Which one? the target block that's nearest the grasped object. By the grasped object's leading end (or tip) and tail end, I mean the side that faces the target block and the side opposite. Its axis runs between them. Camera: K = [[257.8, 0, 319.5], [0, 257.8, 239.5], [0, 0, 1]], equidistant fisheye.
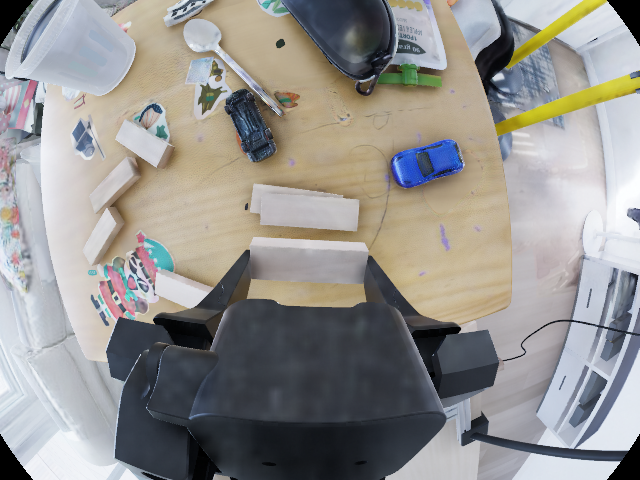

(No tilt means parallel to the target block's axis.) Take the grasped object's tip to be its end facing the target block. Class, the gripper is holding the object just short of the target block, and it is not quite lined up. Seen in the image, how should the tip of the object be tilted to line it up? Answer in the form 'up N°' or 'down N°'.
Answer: down 15°
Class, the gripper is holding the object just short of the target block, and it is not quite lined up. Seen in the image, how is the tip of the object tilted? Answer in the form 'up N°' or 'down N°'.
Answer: up 15°
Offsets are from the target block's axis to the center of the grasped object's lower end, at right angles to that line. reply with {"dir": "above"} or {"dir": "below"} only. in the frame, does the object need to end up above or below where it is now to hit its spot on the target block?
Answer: {"dir": "above"}
